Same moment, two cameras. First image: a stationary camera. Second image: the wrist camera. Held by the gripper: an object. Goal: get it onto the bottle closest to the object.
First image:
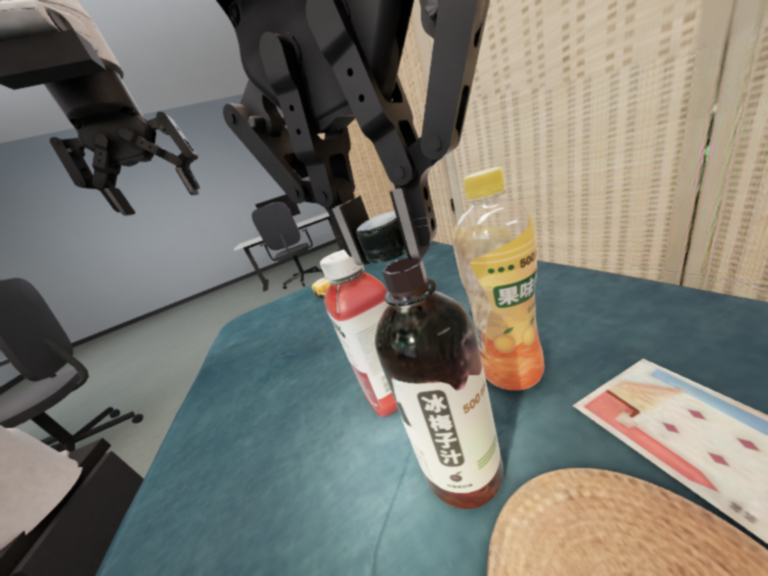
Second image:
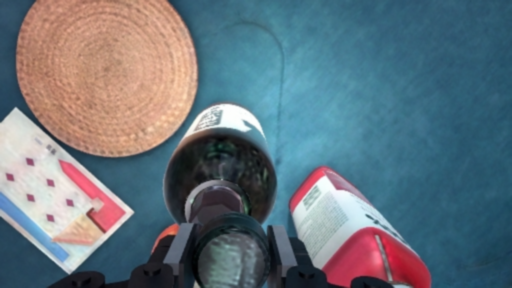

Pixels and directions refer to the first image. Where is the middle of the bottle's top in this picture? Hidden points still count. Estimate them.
[402, 264]
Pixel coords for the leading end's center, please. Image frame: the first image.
[390, 250]
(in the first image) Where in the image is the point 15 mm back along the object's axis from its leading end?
[381, 226]
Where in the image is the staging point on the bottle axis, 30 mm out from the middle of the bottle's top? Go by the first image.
[386, 213]
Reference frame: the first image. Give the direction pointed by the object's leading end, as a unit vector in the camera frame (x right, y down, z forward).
[0.34, 0.81, 0.48]
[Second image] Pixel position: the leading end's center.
[232, 245]
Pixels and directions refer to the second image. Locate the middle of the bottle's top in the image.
[216, 226]
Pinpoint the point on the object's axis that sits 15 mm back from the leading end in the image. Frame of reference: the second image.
[231, 261]
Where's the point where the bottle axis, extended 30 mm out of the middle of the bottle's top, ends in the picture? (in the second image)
[211, 265]
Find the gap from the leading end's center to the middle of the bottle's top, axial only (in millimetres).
8.3 mm
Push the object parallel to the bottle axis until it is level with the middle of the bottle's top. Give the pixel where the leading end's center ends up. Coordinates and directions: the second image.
[232, 236]
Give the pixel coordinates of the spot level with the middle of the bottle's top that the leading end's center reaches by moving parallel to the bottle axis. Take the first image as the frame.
[394, 263]
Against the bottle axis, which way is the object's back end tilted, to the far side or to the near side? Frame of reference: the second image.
near side
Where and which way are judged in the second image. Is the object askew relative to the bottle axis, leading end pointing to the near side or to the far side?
far side
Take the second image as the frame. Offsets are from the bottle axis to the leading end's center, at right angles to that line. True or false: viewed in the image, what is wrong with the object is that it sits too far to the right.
True
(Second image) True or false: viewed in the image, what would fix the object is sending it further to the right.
False
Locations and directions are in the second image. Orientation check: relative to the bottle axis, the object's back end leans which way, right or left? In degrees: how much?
left, 1 degree
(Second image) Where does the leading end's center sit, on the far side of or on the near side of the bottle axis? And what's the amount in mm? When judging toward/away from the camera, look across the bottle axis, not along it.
far side, 4.0 mm
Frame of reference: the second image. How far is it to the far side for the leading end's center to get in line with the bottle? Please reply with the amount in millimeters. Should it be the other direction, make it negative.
-4.0
